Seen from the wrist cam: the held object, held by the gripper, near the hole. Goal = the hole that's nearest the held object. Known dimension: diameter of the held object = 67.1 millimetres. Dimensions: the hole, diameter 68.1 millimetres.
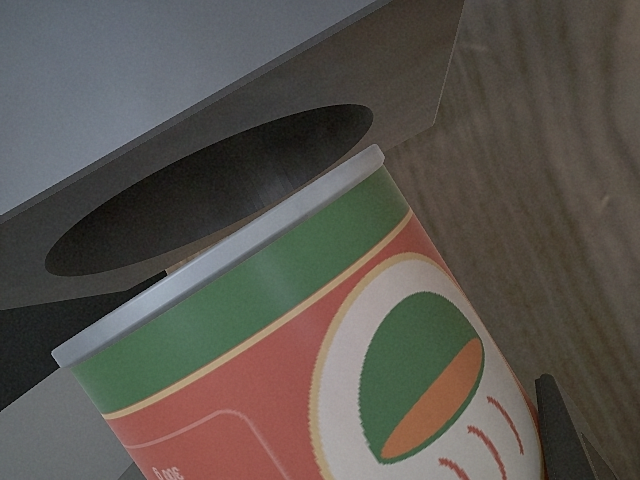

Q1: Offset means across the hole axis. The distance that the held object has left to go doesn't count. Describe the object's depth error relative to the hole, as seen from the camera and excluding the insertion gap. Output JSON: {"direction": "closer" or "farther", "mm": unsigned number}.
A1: {"direction": "closer", "mm": 6.9}

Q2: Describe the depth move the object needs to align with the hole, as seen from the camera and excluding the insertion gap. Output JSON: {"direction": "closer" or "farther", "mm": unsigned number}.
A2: {"direction": "farther", "mm": 6.9}

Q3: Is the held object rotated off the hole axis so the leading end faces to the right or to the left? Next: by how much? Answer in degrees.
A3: 7° left

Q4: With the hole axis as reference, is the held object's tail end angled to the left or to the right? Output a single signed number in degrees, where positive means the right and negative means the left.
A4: 7

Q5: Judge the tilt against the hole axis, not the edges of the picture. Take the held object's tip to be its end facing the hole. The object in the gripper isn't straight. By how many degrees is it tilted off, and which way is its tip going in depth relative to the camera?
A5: 8°, tip toward the camera

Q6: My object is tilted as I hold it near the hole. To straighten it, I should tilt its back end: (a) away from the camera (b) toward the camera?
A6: b

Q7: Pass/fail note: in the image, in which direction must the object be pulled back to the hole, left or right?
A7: Right

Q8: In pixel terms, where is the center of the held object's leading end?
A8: [220, 242]

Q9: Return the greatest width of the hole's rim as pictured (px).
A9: 362

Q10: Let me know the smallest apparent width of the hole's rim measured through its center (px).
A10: 81

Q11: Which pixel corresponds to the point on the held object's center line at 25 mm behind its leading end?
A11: [294, 353]

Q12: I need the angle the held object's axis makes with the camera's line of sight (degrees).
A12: 90

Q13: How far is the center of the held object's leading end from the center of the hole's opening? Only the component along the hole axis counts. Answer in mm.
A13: 9.1 mm

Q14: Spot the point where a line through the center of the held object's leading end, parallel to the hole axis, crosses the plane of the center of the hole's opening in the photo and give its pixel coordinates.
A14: [199, 199]

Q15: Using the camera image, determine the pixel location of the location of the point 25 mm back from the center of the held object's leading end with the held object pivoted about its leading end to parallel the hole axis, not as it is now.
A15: [281, 365]

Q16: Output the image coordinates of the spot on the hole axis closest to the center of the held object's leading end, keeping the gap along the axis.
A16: [240, 238]

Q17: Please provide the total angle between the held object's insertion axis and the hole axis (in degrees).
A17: 11
